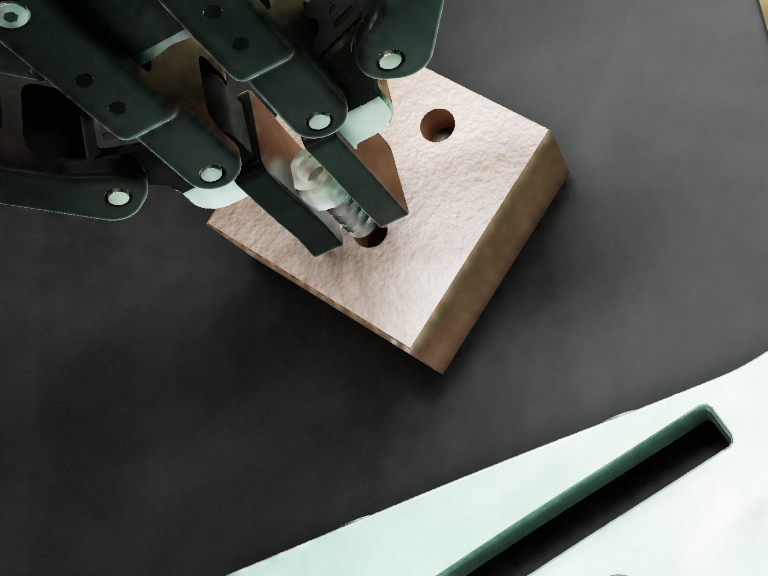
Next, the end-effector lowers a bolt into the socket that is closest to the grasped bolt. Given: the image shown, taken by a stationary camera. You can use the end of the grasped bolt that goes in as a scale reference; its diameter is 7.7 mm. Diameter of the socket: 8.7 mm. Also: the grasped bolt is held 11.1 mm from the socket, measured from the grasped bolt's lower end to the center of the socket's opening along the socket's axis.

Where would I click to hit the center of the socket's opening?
(370, 230)
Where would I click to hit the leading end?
(362, 222)
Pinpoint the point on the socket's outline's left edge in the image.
(352, 232)
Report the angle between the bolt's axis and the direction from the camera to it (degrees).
40
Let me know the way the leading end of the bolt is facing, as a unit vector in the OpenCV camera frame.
[0.43, 0.42, 0.80]
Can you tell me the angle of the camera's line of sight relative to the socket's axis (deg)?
26
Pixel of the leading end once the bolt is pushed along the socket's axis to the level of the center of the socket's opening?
(376, 237)
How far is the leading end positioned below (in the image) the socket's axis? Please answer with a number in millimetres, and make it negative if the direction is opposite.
+1.9
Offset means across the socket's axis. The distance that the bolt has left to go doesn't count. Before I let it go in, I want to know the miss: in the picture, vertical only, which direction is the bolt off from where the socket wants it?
Down
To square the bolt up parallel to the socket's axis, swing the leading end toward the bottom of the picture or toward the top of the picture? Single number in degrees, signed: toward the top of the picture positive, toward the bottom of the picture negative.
+11
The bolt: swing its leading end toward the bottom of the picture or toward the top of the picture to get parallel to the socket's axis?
up
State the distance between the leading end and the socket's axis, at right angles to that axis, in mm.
2.6
